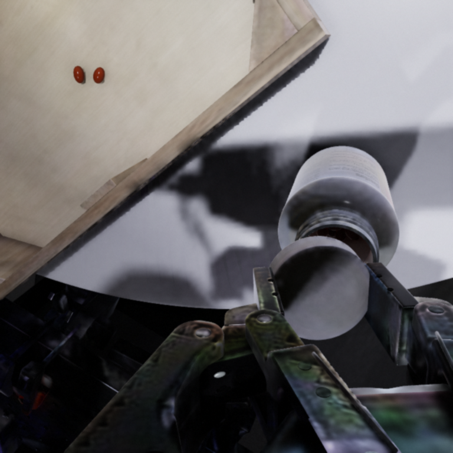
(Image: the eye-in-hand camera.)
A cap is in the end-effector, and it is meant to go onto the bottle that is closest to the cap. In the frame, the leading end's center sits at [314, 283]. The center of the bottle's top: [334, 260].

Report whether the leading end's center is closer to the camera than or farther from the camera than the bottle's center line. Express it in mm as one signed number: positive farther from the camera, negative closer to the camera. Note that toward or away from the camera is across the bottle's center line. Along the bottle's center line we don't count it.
4

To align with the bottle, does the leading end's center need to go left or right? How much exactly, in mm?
7 mm right

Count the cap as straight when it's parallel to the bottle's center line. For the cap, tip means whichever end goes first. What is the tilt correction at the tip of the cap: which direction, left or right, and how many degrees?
Right, 16°

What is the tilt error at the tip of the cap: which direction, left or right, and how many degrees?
Left, 16°

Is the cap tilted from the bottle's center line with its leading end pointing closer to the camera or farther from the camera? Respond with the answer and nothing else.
farther

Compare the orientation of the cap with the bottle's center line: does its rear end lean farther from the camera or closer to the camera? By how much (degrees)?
8° closer
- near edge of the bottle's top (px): [338, 223]
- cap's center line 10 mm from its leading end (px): [320, 294]
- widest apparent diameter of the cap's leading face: 100 px
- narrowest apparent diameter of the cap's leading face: 89 px
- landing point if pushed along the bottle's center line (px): [317, 267]
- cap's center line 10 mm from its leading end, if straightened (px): [312, 296]
